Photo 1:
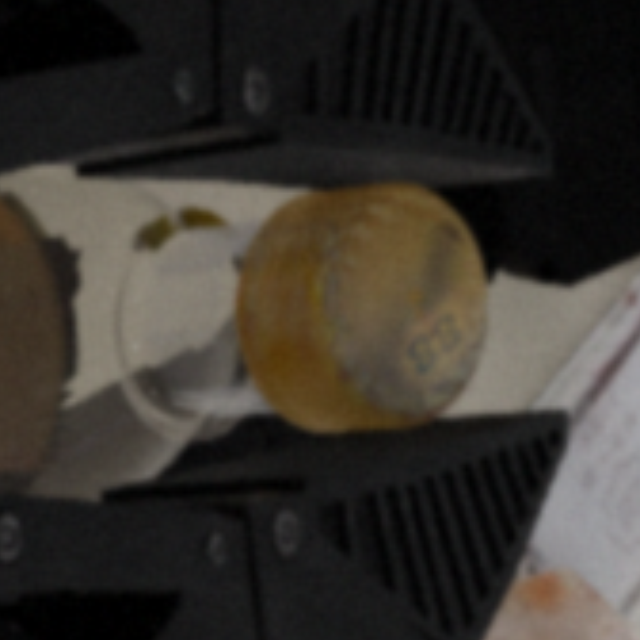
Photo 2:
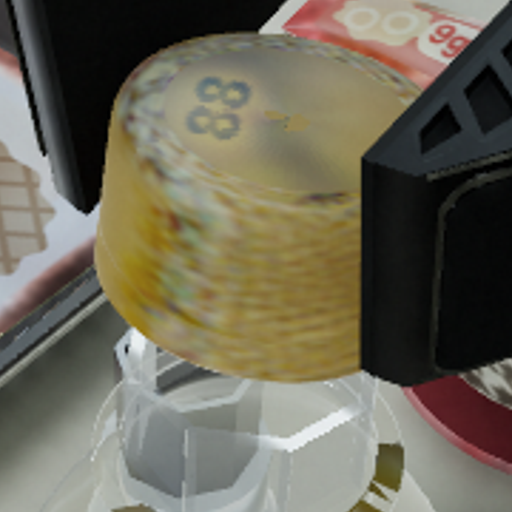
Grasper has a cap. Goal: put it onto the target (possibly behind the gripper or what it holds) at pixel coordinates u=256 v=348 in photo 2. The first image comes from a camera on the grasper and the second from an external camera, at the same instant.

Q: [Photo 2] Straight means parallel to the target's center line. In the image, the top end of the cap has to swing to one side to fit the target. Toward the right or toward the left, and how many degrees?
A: Toward the left, 4°
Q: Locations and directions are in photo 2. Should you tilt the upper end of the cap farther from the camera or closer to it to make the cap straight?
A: closer
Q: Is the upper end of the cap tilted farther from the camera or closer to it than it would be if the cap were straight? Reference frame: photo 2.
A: farther
